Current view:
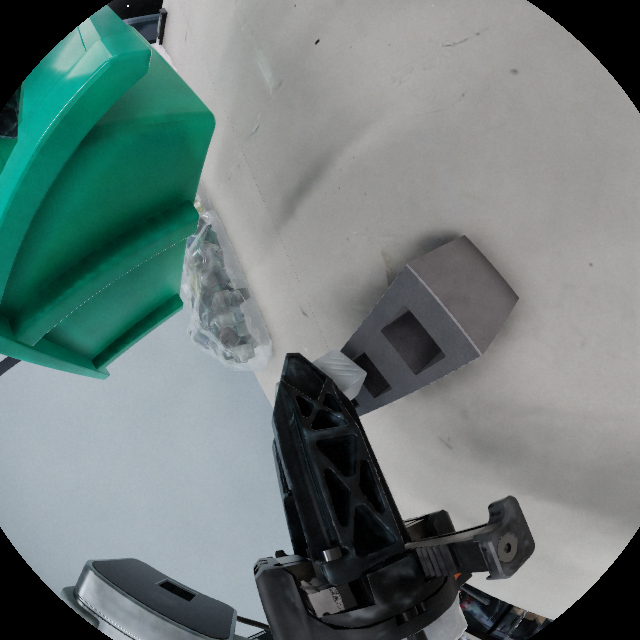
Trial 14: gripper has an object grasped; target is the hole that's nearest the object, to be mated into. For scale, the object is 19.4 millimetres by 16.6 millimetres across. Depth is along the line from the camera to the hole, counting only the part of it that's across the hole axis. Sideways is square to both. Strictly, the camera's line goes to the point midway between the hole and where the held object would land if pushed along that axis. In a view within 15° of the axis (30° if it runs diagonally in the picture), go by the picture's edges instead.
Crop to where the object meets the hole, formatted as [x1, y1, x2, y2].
[290, 290, 420, 420]
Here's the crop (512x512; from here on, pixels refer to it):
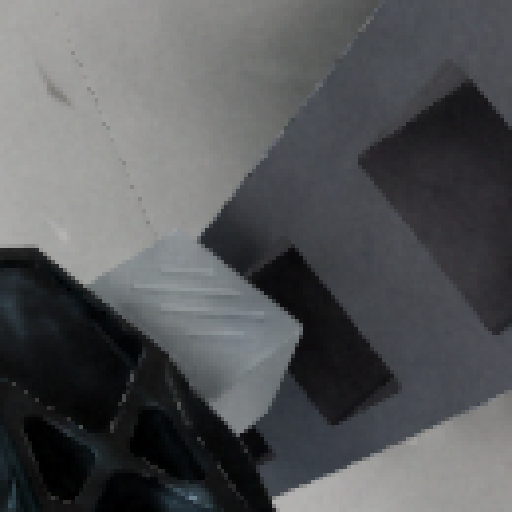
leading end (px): [225, 321]
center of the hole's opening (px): [310, 337]
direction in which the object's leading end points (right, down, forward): [0.70, -0.34, 0.62]
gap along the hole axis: 4.0 mm
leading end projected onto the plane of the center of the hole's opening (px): [250, 303]
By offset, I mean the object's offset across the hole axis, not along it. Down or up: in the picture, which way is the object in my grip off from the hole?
up
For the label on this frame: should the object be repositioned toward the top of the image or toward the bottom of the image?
Bottom
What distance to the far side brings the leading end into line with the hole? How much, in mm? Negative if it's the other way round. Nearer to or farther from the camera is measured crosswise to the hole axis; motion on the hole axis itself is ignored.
-6.8
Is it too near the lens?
No
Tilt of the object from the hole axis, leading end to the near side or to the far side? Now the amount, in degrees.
11° to the far side
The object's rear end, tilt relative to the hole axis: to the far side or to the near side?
near side
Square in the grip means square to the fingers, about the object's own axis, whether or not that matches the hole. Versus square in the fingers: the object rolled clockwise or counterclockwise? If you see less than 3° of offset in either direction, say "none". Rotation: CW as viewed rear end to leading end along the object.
counterclockwise
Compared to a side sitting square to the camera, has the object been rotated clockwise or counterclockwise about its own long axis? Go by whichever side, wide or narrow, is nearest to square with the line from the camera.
counterclockwise
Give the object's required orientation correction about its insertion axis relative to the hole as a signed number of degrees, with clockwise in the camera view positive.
20°
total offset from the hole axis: 10.0 mm
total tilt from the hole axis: 11°
